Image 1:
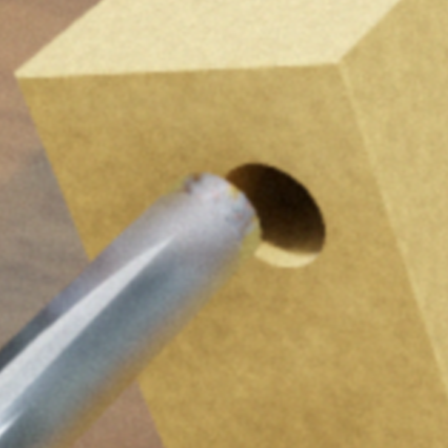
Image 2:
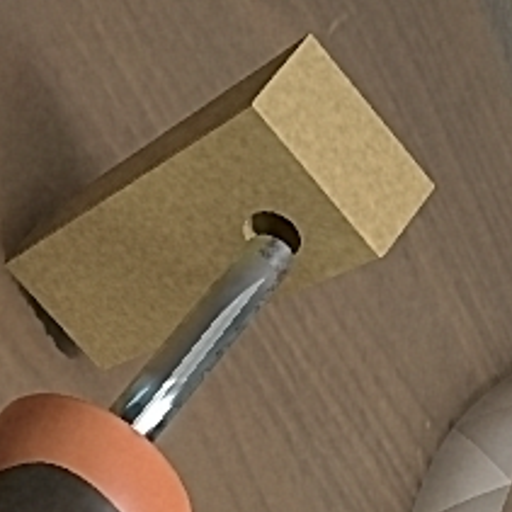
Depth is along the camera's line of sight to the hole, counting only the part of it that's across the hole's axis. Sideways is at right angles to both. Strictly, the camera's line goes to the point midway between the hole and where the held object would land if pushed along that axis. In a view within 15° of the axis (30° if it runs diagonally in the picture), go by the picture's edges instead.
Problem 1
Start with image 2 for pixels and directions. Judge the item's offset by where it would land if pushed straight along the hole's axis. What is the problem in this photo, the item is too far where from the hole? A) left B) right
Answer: B

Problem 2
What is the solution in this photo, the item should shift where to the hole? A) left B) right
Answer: A

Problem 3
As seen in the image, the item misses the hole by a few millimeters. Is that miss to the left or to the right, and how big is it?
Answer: To the right, 1.7 mm

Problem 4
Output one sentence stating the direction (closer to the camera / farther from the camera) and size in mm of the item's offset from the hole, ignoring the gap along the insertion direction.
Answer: The item is 3.6 mm closer to the camera.

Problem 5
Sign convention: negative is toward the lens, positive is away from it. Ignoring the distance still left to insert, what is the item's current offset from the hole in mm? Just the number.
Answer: -3.6

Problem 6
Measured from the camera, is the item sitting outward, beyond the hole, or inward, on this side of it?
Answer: Inward
